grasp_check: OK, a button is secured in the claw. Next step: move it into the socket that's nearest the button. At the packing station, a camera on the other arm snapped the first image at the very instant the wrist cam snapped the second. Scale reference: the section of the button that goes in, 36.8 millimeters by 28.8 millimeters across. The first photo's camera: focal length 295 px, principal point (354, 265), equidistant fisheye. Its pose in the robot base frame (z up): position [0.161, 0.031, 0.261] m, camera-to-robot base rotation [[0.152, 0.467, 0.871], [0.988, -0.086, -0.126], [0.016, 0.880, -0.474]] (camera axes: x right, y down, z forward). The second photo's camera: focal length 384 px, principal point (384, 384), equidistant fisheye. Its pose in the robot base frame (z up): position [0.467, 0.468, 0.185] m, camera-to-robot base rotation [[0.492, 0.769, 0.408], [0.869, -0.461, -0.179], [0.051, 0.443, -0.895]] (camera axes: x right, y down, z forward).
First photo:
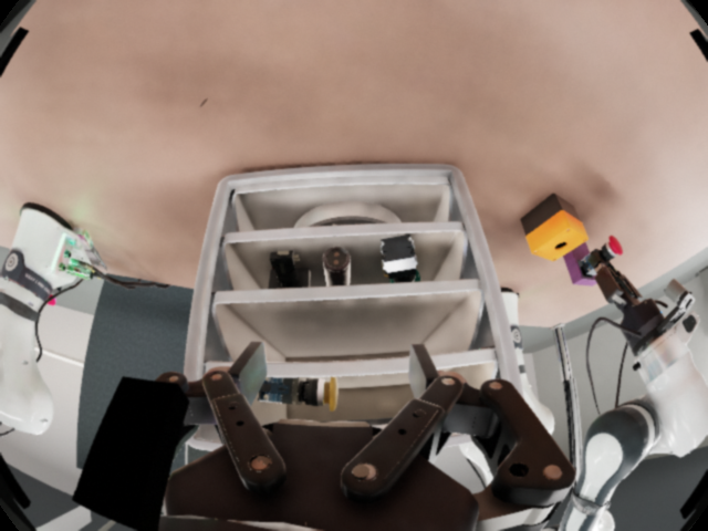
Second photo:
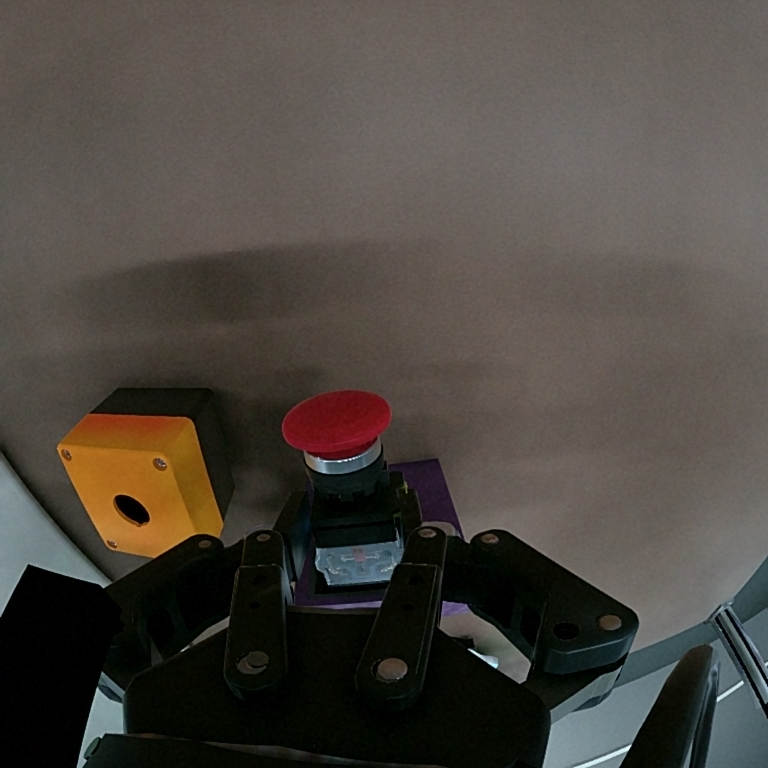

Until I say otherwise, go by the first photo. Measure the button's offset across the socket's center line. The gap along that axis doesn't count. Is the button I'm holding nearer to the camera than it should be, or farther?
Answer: It's farther than it should be.

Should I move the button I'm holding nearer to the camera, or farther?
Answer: I should move it nearer.

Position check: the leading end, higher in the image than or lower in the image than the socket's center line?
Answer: Lower

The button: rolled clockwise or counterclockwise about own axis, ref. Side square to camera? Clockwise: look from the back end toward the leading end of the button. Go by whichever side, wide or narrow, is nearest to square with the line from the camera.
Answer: Clockwise

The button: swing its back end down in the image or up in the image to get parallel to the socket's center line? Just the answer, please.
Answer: Down

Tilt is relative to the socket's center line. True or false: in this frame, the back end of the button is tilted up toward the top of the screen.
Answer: True
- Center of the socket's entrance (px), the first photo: (585, 269)
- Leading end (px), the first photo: (587, 268)
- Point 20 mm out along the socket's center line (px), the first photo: (593, 263)
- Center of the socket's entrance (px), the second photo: (356, 565)
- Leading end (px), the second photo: (365, 562)
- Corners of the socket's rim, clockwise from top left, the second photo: (317, 544), (393, 537), (400, 586), (314, 594)
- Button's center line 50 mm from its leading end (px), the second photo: (347, 475)
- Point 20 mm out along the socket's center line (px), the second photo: (349, 537)
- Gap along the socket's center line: 1.7 mm
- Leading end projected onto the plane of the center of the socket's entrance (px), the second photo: (365, 564)
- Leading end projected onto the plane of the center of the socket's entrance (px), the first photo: (586, 269)
